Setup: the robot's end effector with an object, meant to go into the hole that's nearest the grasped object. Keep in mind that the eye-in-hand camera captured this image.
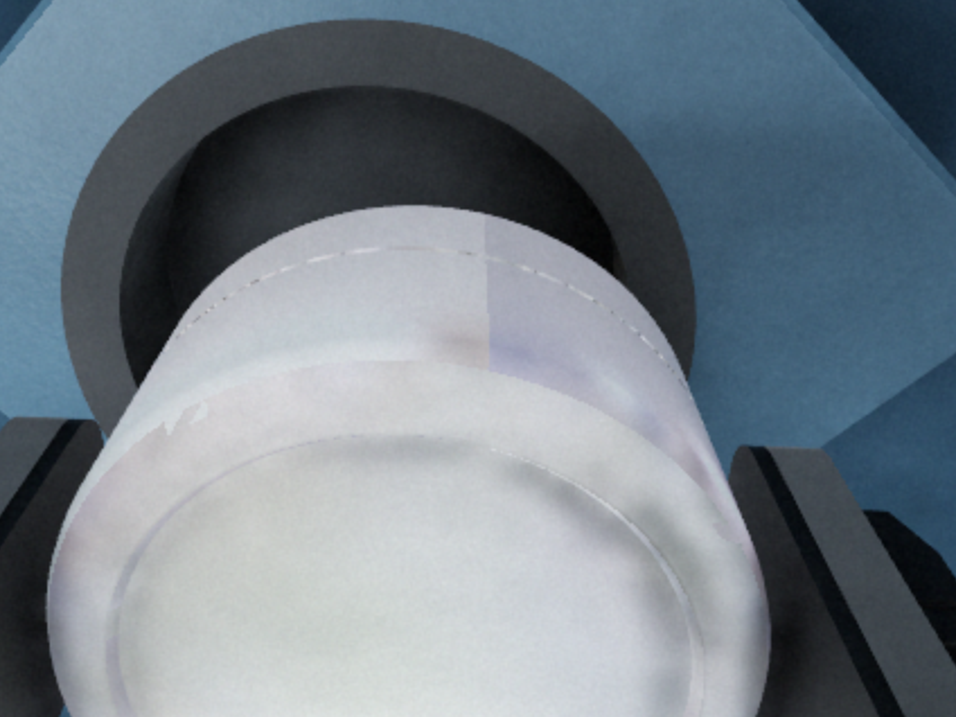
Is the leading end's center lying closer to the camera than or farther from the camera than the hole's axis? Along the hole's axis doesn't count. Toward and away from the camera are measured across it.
farther
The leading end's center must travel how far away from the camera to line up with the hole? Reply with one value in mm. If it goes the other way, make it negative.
-5
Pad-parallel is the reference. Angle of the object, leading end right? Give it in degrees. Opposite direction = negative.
0
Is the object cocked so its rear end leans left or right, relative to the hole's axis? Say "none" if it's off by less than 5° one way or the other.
none
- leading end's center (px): (419, 451)
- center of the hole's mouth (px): (372, 338)
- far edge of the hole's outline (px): (341, 540)
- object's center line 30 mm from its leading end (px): (401, 670)
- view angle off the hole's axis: 29°
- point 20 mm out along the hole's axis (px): (351, 431)
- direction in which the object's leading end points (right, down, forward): [0.05, -0.37, 0.93]
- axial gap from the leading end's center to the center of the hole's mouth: 15 mm
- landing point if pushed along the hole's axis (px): (426, 380)
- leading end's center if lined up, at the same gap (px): (357, 404)
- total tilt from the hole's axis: 1°
